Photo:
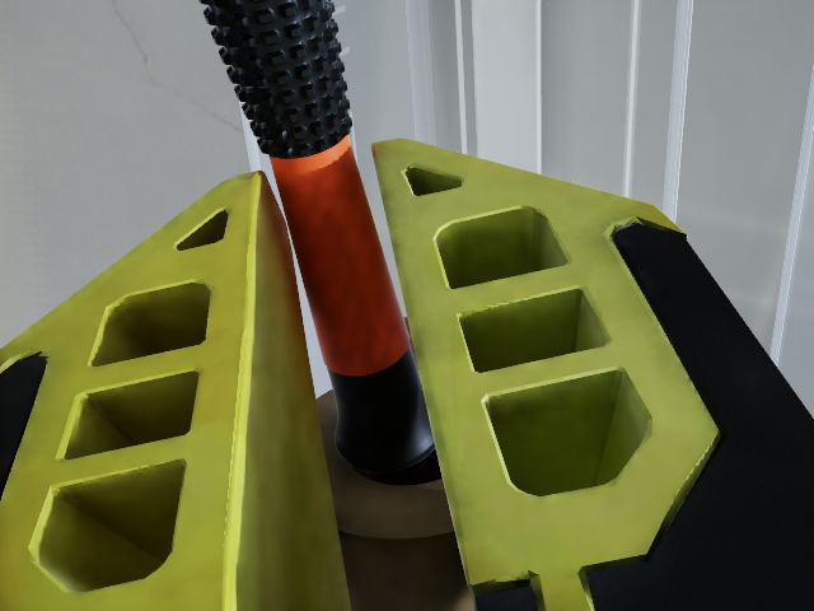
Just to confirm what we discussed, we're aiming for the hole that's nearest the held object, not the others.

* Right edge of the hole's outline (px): (477, 432)
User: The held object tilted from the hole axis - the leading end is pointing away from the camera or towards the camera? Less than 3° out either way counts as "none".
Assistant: Away
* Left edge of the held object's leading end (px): (337, 446)
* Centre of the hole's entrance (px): (411, 440)
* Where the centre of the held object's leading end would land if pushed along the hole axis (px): (392, 442)
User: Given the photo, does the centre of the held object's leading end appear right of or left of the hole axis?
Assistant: Left
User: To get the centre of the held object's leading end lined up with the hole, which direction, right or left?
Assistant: Right
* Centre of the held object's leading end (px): (391, 435)
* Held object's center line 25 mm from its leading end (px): (352, 299)
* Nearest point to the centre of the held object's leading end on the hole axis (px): (410, 433)
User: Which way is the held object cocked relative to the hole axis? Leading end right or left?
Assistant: Right
